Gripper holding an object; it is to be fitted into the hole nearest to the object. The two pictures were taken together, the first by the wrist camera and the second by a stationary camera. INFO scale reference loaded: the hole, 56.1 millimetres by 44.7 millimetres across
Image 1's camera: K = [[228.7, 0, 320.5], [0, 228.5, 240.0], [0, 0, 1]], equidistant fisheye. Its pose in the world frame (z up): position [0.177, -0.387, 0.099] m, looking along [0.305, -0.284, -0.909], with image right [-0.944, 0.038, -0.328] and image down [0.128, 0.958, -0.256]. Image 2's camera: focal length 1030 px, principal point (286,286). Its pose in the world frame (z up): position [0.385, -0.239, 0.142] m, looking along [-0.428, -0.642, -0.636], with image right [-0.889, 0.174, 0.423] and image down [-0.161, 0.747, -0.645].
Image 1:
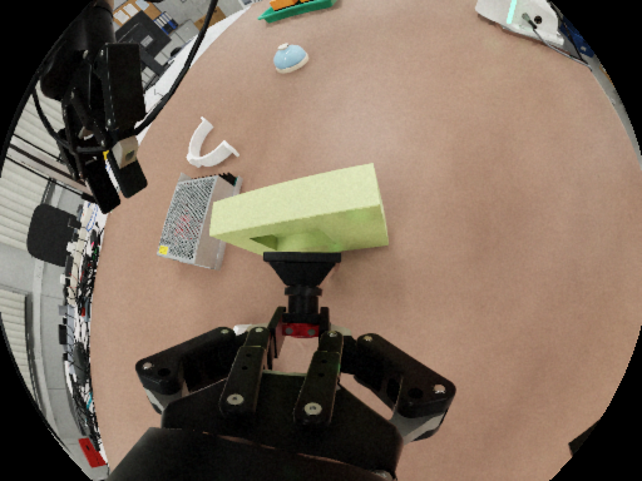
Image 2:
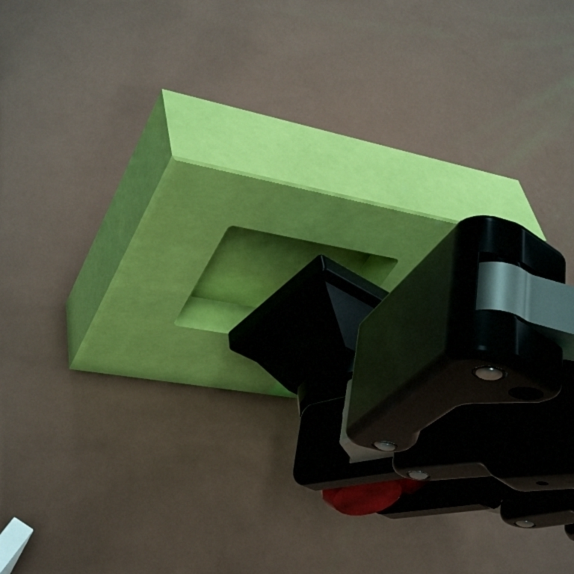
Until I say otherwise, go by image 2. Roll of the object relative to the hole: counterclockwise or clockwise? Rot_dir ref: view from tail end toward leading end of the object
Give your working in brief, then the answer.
Across its leading end, its midline runs from (290,362) to (384,287)
Matched to the hole, that would run from (306,368) to (367,280)
So it's rolled about 17° clockwise
=> clockwise
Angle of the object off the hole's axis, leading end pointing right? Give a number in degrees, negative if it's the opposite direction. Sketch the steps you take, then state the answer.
Leading end at (335,326)
50 mm back along its center line: (368,469)
If it were straight, that would be at (374,473)
The difference has a component of 5.4 px left
At about 3.82 px/mm, that's 5.4 / 3.82 = 1.4 mm
Its tail end leans asin(1.4 / 50) = 2° that way, so its leading end points right
=> +2
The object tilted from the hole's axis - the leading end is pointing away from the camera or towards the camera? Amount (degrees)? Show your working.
If it were straight, the object would be seen about 53° from end-on
It's seen about 50° from end-on
Its tail end leans 53 - 50 = 3° towards the camera, so its leading end points away from the camera
=> away, 3°
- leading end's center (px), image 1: (304,258)
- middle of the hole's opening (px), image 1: (294,241)
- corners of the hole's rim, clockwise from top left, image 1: (248,238), (318,227), (336,243), (277,251)
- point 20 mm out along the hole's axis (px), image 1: (294,266)
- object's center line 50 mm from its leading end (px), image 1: (302,327)
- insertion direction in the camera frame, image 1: [-0.04, -0.96, 0.28]
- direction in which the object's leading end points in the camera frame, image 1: [0.02, -0.96, 0.29]
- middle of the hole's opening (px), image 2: (285,292)
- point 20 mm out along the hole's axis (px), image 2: (297,344)
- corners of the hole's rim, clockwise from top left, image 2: (229,224), (399,259), (332,349), (172,325)
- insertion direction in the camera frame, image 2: [-0.17, -0.75, 0.64]
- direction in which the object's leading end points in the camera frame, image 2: [-0.14, -0.72, 0.68]
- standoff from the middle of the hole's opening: 15.8 mm
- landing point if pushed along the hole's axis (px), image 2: (325,286)
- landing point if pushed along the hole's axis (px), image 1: (304,237)
